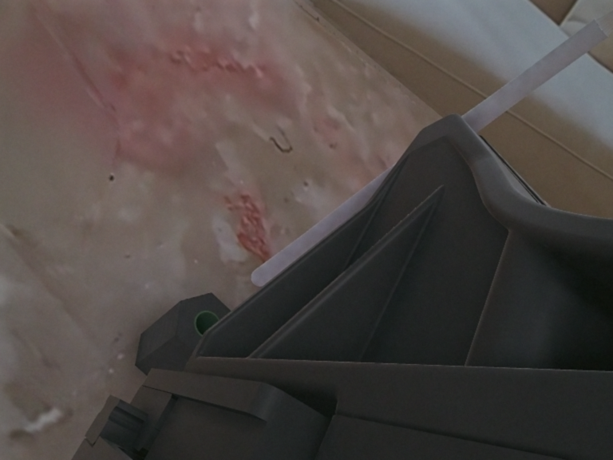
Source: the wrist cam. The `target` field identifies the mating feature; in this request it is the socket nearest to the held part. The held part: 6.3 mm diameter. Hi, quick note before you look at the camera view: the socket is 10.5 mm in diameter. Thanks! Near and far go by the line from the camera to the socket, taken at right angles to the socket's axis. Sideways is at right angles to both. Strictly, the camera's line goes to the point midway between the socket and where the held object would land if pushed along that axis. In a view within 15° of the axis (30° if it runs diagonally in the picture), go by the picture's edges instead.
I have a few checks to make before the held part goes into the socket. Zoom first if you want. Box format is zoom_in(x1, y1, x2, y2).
zoom_in(170, 220, 320, 370)
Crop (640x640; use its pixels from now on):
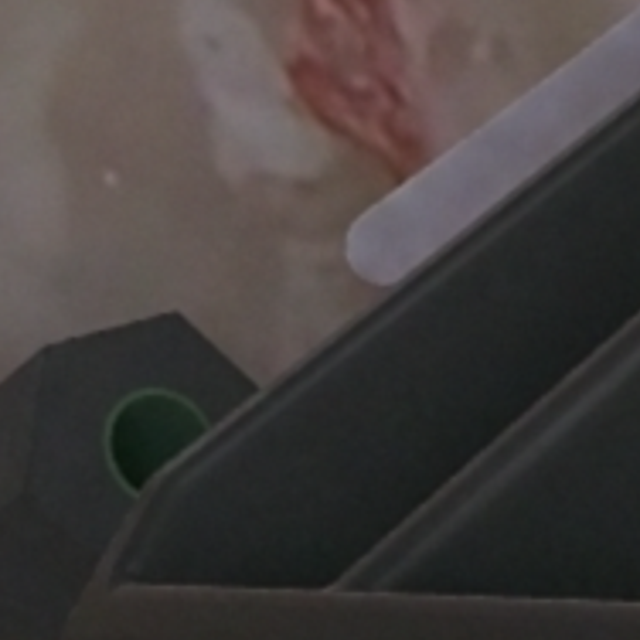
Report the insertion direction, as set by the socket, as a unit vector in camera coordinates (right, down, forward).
[-0.57, 0.44, 0.69]
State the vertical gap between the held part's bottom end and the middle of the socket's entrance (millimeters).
41.6 mm
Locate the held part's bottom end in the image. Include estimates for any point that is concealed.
[364, 260]
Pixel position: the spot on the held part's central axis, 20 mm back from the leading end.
[501, 160]
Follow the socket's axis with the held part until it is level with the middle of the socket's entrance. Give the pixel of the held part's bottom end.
[141, 424]
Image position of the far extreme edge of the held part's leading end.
[385, 246]
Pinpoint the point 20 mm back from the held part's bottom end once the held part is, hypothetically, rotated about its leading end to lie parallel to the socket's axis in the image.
[498, 162]
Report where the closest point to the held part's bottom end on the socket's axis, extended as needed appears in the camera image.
[388, 287]
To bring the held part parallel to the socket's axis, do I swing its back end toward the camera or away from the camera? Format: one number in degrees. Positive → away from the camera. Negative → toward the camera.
-1
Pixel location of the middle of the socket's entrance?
[161, 447]
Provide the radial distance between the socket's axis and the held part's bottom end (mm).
2.9 mm
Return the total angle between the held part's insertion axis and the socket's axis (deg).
1°
